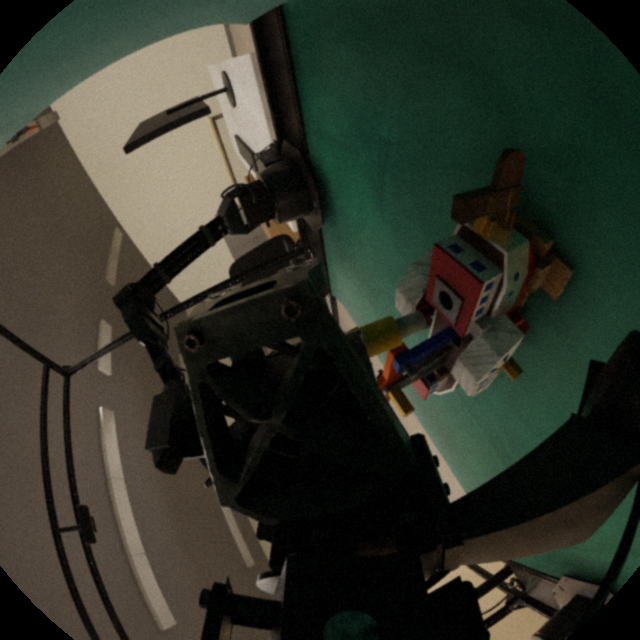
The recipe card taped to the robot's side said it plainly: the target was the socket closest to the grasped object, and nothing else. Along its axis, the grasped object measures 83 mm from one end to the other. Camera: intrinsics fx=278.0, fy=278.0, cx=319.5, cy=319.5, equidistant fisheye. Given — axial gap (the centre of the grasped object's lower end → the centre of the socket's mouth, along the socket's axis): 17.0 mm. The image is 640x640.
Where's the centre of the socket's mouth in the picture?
[445, 300]

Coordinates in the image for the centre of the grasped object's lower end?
[422, 319]

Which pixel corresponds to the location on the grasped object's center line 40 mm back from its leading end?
[370, 340]

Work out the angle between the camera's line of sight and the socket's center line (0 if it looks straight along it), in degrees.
57°

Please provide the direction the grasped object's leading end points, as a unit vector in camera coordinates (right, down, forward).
[0.93, -0.36, -0.02]

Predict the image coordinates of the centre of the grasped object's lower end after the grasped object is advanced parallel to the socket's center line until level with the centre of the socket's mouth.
[440, 309]

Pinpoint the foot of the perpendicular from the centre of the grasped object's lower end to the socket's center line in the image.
[427, 310]

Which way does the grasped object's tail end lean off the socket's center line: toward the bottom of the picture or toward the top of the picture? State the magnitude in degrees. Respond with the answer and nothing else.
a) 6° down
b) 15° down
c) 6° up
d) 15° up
c

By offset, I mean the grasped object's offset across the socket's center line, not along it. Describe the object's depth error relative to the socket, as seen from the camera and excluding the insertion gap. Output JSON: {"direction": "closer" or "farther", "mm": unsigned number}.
{"direction": "farther", "mm": 12.2}

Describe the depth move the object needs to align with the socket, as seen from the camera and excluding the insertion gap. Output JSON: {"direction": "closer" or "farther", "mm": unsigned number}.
{"direction": "closer", "mm": 12.2}

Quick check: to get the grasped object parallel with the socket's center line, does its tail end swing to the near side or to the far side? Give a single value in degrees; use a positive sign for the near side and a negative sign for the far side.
8

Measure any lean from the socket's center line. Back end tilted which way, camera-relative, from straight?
Away from the camera.

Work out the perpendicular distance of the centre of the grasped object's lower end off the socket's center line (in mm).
12.7 mm
